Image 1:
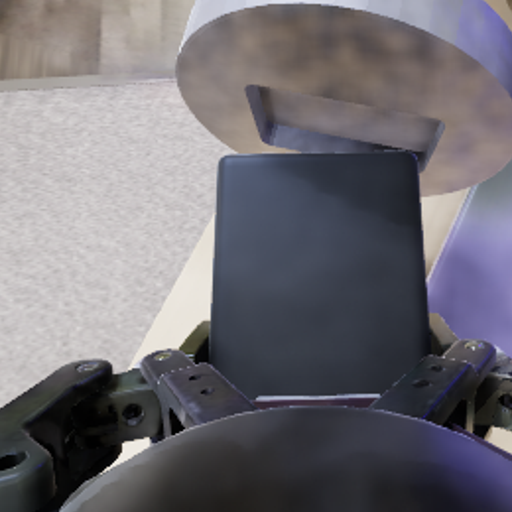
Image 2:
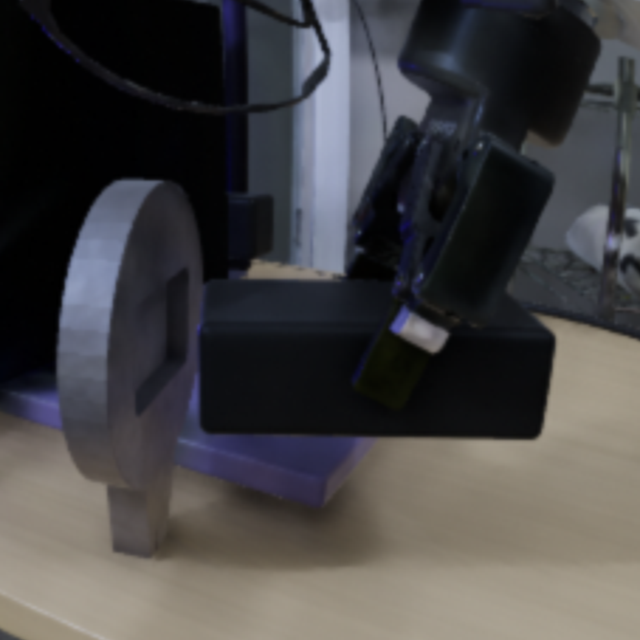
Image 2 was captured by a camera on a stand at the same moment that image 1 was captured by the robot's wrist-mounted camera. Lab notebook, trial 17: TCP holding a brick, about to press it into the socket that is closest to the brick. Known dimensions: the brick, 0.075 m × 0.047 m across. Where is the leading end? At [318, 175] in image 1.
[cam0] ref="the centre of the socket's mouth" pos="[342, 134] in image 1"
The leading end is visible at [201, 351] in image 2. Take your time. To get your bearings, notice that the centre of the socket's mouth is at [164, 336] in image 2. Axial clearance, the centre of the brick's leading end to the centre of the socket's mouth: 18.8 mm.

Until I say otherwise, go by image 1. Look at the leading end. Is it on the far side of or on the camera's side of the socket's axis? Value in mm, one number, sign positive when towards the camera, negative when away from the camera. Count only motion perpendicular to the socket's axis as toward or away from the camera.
-3
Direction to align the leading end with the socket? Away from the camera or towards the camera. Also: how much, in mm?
3 mm towards
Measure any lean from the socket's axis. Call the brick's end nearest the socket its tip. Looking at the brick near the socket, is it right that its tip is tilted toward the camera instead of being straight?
No
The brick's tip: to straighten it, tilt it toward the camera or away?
Toward, by 4°.
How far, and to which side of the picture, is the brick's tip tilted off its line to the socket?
13° to the left
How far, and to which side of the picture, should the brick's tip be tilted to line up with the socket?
13° to the right
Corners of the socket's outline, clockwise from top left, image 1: [242, 82], [448, 121], [422, 175], [262, 144]
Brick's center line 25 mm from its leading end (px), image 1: [319, 232]
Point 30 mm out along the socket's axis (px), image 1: [327, 201]
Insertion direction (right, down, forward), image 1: [0.21, -0.96, 0.19]
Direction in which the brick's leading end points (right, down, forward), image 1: [-0.02, -0.97, 0.23]
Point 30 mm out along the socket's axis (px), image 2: [230, 344]
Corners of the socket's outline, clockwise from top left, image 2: [134, 306], [188, 264], [187, 360], [135, 420]
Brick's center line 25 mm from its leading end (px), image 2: [259, 351]
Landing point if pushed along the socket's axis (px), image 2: [160, 346]
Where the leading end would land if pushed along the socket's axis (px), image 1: [328, 134]
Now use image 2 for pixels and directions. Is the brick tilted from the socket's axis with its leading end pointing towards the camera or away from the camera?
Towards
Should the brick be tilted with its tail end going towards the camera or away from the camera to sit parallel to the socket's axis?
Towards
